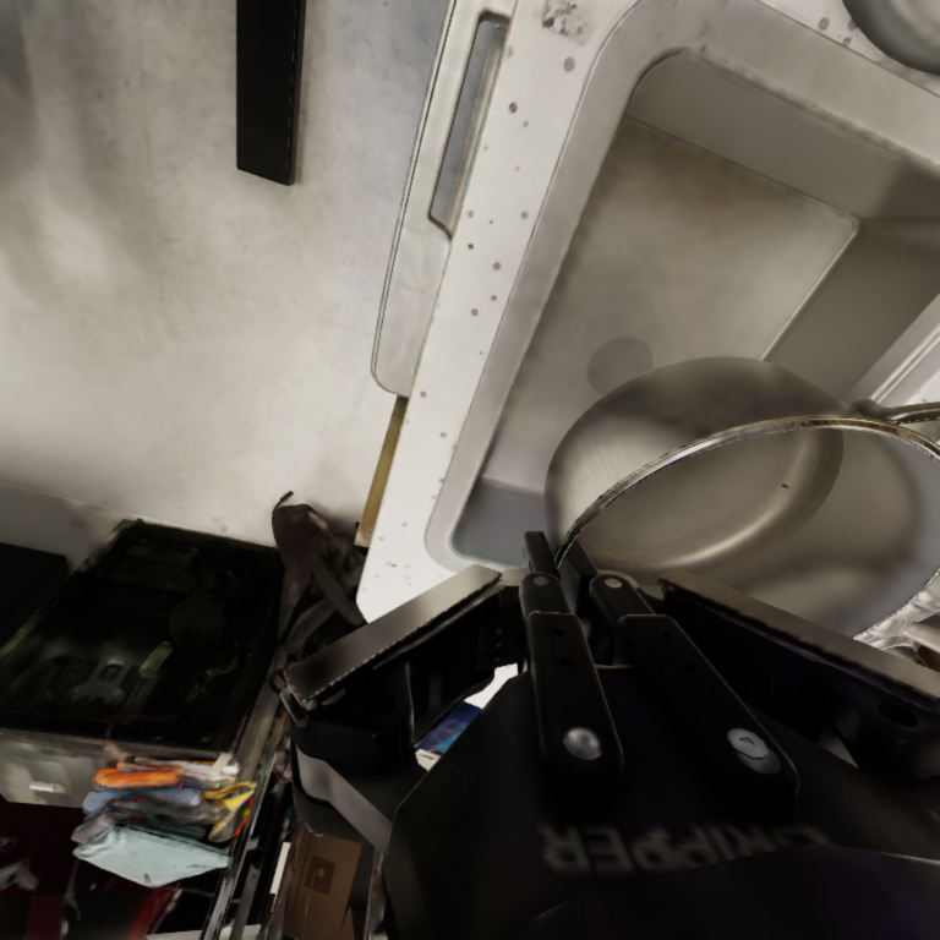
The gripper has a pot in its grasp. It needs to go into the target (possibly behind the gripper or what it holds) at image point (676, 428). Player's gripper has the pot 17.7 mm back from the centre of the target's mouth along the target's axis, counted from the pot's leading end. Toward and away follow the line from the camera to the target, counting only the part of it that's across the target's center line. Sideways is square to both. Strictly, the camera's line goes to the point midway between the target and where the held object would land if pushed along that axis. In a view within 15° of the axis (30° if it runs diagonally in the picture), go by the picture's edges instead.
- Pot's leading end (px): (673, 473)
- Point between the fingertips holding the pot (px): (547, 553)
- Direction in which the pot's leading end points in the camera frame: [0.01, -0.60, 0.80]
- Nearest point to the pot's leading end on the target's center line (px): (692, 448)
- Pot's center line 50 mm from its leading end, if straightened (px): (725, 556)
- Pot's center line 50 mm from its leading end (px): (722, 558)
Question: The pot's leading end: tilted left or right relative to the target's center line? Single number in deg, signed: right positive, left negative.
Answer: +1
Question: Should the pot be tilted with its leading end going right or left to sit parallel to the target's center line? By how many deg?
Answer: Left, 1 degree
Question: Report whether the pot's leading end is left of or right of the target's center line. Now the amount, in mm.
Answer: Left, 12.1 mm
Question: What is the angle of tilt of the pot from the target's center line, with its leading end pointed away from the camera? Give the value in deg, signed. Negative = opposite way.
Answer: 0
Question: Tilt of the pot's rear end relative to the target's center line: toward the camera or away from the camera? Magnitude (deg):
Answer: 0 degrees
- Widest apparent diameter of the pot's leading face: 253 px
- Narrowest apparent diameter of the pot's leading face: 174 px
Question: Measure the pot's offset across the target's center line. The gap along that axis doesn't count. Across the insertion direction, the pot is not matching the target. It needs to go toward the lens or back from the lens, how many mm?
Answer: Toward the lens, 7.1 mm.
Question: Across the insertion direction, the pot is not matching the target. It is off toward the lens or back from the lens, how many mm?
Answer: Back from the lens, 7.1 mm.
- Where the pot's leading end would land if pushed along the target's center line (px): (659, 451)
